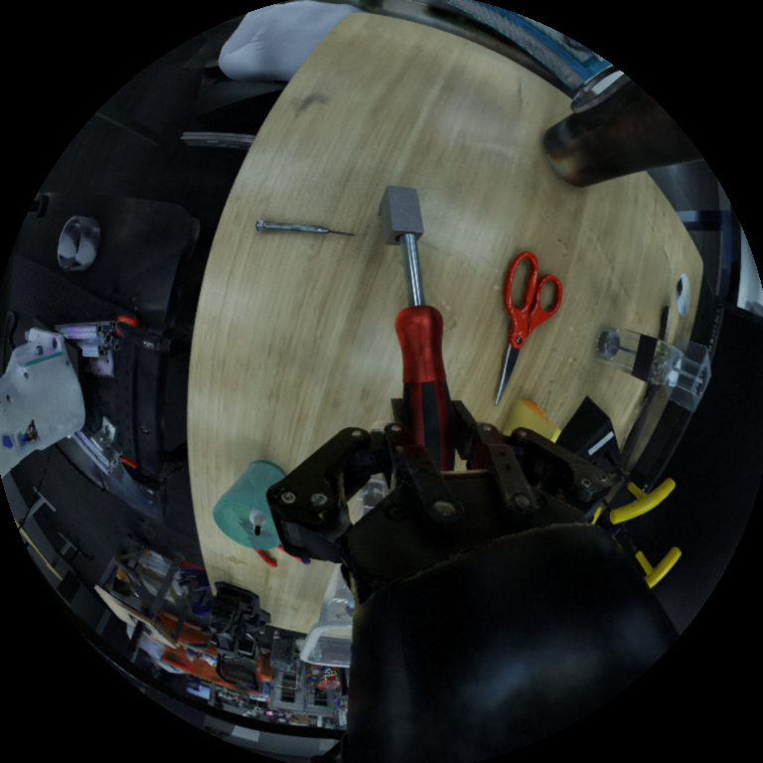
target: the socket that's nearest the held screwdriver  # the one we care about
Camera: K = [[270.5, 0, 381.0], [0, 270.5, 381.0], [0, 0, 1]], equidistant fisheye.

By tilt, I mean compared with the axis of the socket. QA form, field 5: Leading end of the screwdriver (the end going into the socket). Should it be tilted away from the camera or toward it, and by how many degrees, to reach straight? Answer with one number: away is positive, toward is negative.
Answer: 2°
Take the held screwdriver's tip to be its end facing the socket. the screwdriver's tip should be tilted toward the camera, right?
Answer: no
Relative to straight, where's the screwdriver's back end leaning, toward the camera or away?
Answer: It's leaning away from the camera.
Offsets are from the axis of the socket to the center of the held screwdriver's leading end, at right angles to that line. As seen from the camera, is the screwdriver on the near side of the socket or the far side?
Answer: near
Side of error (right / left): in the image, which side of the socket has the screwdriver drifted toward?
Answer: Right
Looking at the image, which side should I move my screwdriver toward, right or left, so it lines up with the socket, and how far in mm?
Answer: Left, 3.0 mm
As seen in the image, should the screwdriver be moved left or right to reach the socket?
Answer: Left
